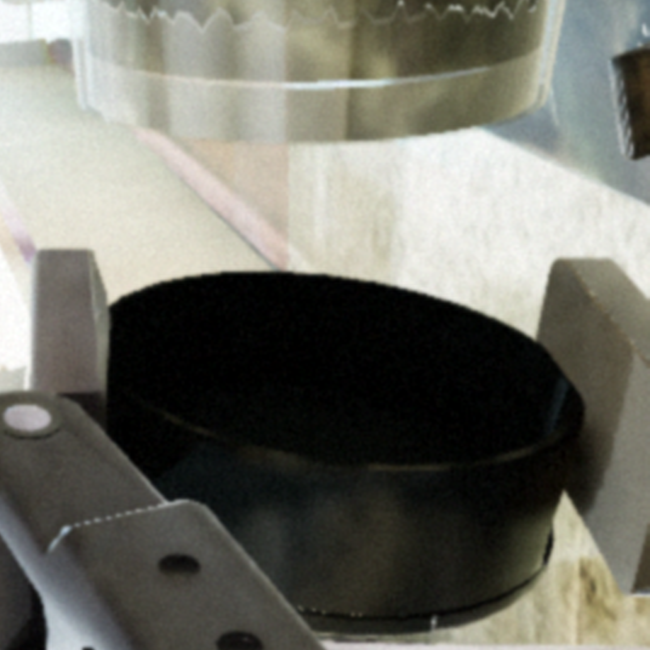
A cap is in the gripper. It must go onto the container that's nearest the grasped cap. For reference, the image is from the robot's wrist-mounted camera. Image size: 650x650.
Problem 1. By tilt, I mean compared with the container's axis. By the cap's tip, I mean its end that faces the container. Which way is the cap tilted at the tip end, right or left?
Right
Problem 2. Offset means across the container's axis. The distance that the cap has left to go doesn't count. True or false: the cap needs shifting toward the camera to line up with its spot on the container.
False
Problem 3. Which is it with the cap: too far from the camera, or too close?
Too close to the camera, 3 mm.
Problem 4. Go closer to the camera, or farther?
Farther.
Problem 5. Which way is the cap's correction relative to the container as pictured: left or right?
Left
